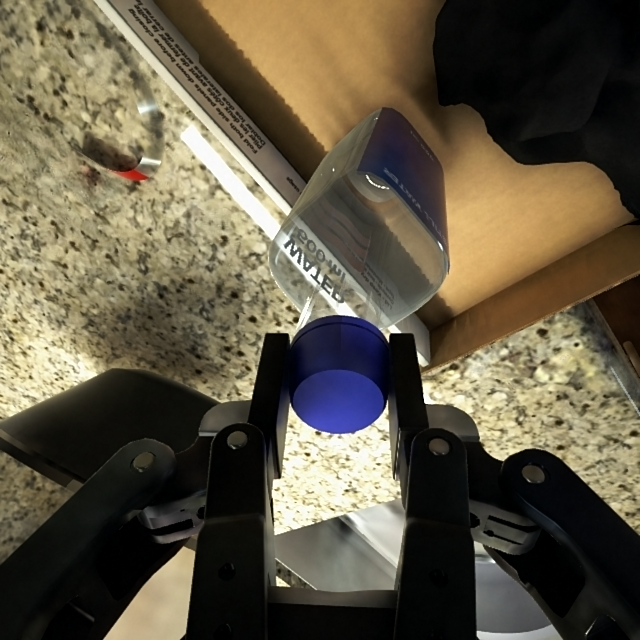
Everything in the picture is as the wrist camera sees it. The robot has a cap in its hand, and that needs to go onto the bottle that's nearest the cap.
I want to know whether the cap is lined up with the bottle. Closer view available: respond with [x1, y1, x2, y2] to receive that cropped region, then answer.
[260, 260, 430, 430]
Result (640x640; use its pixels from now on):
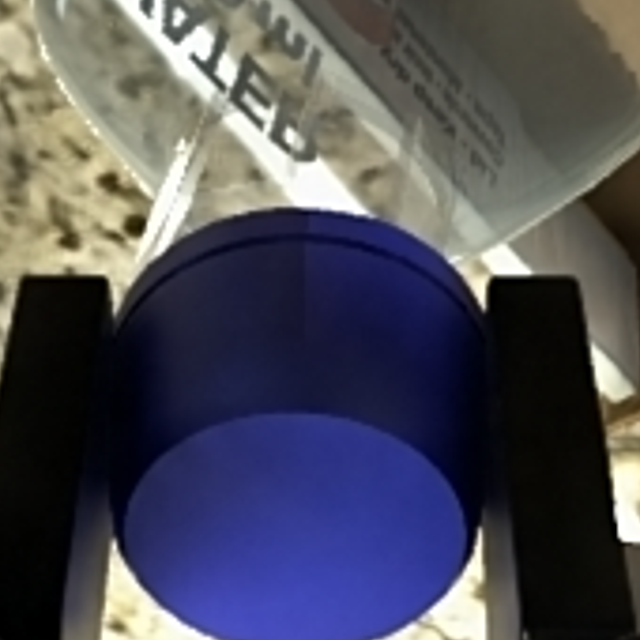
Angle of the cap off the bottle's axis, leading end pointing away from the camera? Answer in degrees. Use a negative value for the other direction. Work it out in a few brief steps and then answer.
If it were straight, the cap would be seen about 41° from end-on
It's seen about 39° from end-on
Its back end leans 41 - 39 = 2° toward the camera, so its leading end points away from the camera
=> 2
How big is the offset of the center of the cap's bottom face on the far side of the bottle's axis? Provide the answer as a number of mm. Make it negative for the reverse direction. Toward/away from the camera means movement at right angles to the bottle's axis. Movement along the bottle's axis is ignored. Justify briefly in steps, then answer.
Leading end at (299, 354), bottle at (279, 302)
Gap along the axis ≈ 4.3 mm
Pushed straight on, it lands at (307, 322)
Its miss has a component of 12.7 px away from the camera
Scale that way ≈ 9.06 px/mm
Offset = 12.7 / 9.06 = 1.4 mm
=> 1.4
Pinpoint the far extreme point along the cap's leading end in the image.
(263, 490)
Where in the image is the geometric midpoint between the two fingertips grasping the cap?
(296, 360)
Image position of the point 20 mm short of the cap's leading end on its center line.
(293, 526)
